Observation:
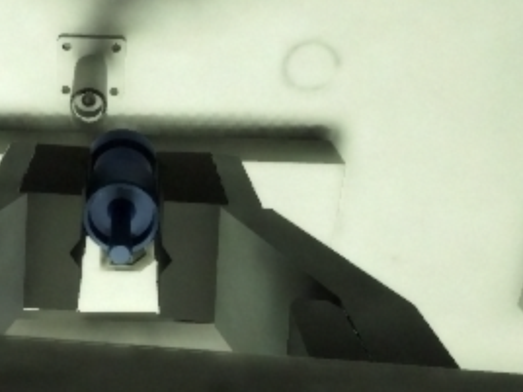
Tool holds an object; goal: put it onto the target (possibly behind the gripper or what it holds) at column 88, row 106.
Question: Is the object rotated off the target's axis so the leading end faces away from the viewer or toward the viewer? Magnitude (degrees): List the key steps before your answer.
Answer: If it were straight, the object would be seen about 41° from end-on
It's seen about 34° from end-on
Its rear end leans 41 - 34 = 7° toward the viewer, so its leading end points away from the viewer
=> 7 degrees away
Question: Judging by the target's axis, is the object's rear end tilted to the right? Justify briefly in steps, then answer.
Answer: Leading end at [122, 161]
20 mm back along its center line: [120, 242]
If it were straight, that would be at [127, 255]
The difference has a component of 6.9 px to the left
At about 6.31 px/mm, that's 6.9 / 6.31 = 1.1 mm
Its rear end leans asin(1.1 / 20) = 3° that way, so its leading end points to the right
=> No
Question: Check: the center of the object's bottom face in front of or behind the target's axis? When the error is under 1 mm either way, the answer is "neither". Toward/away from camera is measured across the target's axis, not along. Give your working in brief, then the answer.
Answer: Leading end at [122, 161], target at [88, 106]
Gap along the axis ≈ 10.7 mm
Pushed straight on, it lands at [121, 126]
Its miss has a component of 19.8 px away from the viewer
Scale that way ≈ 3.91 px/mm
Offset = 19.8 / 3.91 = 5.1 mm
=> Behind
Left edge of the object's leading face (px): [86, 160]
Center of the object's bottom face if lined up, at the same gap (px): [86, 139]
